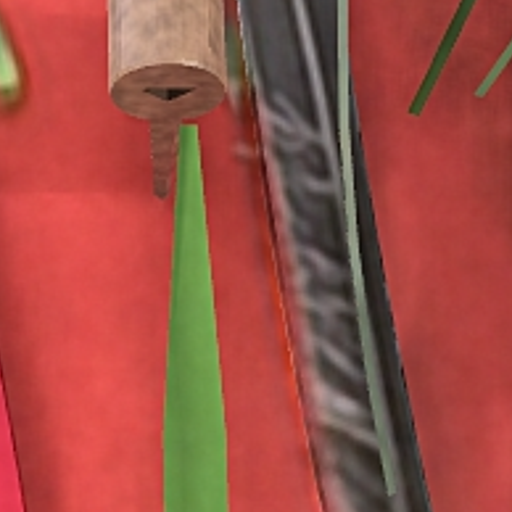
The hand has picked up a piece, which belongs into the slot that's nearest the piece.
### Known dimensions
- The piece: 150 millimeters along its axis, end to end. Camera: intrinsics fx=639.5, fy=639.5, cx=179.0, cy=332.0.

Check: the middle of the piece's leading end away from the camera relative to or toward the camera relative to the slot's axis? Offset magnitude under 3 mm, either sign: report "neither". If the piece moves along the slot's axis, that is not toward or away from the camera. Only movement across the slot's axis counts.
Toward
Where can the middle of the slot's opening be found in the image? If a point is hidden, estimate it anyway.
(168, 95)
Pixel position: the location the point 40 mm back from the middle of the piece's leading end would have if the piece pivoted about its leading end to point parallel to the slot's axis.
(198, 457)
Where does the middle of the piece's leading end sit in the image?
(188, 125)
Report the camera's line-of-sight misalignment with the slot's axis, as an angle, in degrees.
62 degrees
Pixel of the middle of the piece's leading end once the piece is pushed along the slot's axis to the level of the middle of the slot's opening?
(186, 78)
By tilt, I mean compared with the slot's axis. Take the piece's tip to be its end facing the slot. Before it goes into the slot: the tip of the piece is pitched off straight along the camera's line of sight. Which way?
Toward the lens
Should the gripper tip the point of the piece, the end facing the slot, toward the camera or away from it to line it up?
Away from it
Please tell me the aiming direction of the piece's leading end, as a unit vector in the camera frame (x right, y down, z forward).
[-0.03, -1.00, 0.04]
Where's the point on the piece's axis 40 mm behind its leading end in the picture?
(196, 454)
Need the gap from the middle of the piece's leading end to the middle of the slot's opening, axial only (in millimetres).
6 mm
